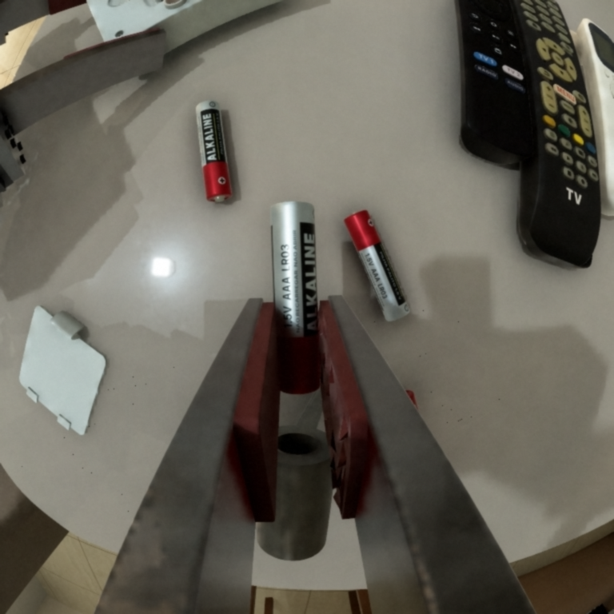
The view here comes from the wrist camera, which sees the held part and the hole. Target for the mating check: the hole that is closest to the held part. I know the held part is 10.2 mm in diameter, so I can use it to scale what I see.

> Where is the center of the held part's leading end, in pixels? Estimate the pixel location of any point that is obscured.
[299, 391]
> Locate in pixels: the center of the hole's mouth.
[296, 443]
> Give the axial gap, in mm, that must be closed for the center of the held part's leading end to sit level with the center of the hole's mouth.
12.8 mm
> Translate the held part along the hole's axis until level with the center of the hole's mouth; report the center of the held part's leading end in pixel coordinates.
[296, 437]
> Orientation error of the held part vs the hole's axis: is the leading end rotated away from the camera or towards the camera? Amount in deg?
away, 1°
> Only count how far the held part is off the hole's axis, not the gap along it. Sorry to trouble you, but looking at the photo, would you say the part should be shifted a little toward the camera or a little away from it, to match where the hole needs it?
toward
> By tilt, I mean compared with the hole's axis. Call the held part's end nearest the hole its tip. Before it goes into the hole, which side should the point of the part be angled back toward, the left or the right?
It should be angled back toward the left.
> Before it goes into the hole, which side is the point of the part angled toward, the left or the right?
It's angled toward the right.
